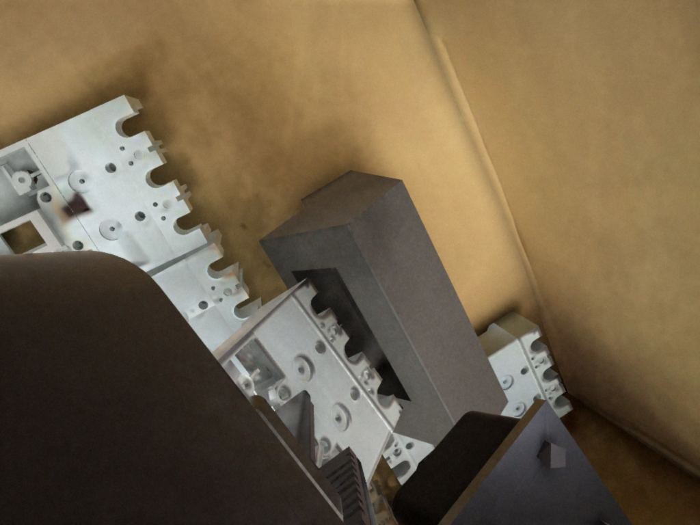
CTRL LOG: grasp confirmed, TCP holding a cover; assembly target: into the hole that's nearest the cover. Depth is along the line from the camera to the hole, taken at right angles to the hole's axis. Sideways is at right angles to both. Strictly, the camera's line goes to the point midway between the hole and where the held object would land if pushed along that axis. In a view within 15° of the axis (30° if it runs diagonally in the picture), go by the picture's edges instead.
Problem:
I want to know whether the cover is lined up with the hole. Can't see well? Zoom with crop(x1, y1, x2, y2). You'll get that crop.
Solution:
crop(170, 200, 470, 500)
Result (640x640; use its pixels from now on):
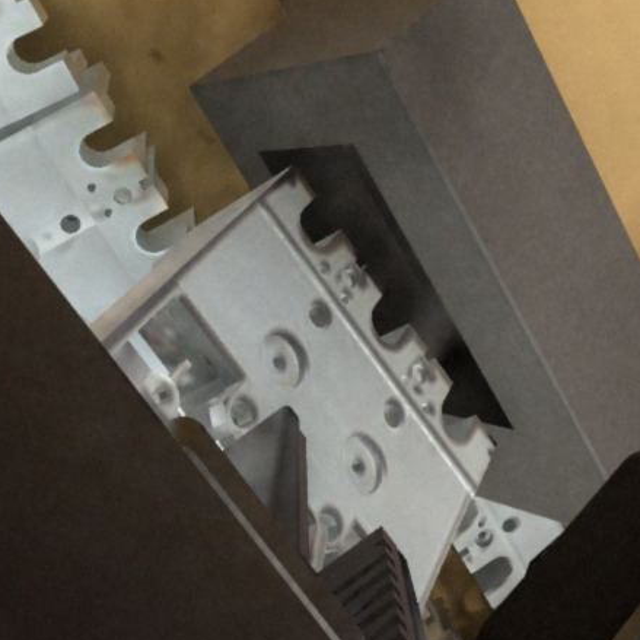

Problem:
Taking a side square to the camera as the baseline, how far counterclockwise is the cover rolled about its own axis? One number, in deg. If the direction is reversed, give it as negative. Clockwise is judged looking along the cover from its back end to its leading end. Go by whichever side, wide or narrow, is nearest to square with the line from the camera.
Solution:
-21

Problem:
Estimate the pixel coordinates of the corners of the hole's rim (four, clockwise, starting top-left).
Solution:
(257, 151), (353, 143), (514, 430), (410, 406)

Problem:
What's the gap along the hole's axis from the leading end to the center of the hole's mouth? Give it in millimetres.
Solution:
15.1 mm

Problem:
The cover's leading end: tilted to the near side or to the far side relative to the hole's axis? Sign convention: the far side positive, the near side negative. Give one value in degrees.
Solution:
24

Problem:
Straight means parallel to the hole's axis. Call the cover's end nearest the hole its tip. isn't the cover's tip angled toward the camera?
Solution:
no

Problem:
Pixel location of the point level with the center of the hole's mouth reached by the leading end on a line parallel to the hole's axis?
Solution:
(385, 289)

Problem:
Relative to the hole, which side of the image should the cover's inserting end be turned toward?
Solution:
Right

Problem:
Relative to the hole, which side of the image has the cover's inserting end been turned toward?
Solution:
Left

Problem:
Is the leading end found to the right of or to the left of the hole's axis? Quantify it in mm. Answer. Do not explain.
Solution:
Right, 0.1 mm

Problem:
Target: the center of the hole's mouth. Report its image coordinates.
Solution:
(385, 289)

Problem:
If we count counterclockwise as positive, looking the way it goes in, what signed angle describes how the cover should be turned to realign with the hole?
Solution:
-13°

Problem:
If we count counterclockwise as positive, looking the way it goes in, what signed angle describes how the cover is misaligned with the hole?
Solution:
13°

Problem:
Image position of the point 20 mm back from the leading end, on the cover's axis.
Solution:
(303, 387)

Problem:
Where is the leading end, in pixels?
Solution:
(343, 333)

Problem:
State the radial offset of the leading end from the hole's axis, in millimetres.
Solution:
0.3 mm
